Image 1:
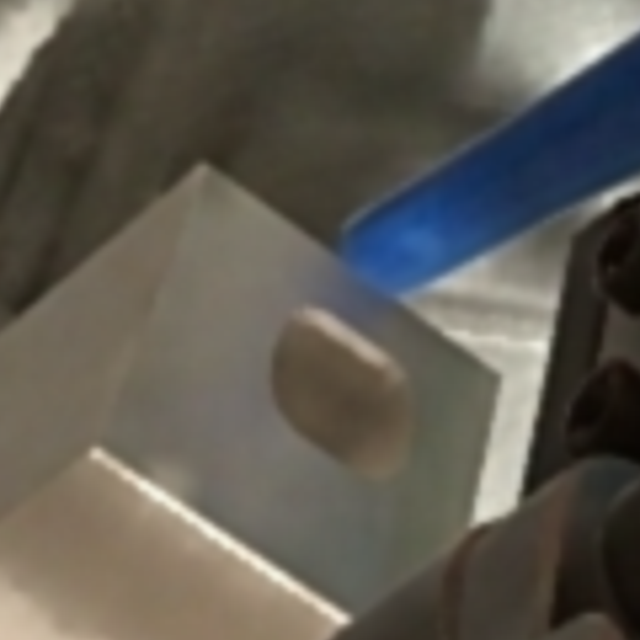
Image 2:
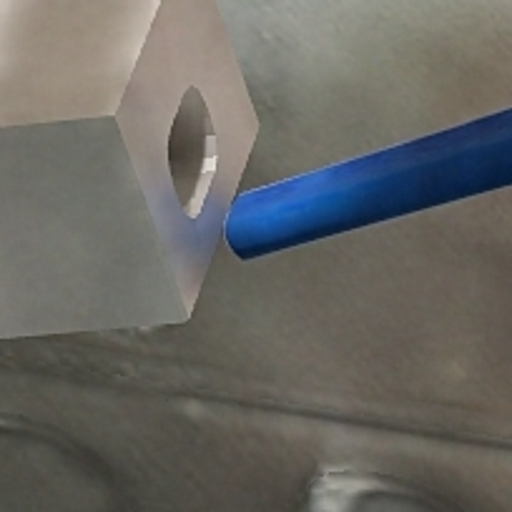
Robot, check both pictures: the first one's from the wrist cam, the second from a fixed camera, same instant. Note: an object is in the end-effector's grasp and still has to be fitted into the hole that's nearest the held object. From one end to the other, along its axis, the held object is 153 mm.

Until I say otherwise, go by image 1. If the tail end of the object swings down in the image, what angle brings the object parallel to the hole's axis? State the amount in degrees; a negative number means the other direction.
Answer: -5
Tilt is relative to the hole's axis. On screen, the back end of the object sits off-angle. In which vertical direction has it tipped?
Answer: Down
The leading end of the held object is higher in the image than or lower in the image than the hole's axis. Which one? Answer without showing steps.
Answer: Higher
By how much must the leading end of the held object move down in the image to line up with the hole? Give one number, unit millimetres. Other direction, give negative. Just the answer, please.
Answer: 7.6
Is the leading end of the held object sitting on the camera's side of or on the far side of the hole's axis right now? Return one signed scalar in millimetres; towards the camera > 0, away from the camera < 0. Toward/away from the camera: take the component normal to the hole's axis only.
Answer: -10.1
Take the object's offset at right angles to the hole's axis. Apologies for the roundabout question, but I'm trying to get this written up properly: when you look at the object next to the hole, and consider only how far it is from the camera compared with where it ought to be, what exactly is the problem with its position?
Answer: It's too far from the camera
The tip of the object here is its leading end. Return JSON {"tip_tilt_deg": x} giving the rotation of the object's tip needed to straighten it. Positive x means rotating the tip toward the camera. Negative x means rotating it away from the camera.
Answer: {"tip_tilt_deg": 11}
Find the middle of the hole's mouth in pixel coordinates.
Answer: [344, 393]
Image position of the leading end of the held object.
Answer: [371, 262]
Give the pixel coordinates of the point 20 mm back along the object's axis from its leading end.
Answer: [491, 192]
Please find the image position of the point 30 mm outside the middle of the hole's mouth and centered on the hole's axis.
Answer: [564, 229]
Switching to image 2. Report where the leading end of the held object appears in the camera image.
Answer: [232, 231]
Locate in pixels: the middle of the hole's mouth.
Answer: [192, 151]
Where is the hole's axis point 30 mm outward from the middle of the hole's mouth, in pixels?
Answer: [445, 125]
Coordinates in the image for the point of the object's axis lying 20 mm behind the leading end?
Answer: [385, 183]
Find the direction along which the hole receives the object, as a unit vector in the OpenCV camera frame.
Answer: [-0.92, 0.10, 0.39]
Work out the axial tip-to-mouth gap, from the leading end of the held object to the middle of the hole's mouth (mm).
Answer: 0.6
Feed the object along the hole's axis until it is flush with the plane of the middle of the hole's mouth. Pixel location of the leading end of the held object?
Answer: [227, 231]
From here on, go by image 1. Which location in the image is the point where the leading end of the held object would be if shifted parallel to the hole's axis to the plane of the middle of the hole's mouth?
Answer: [366, 265]
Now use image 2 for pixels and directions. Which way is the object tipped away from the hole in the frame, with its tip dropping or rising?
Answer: dropping
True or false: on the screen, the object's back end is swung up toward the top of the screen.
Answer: True
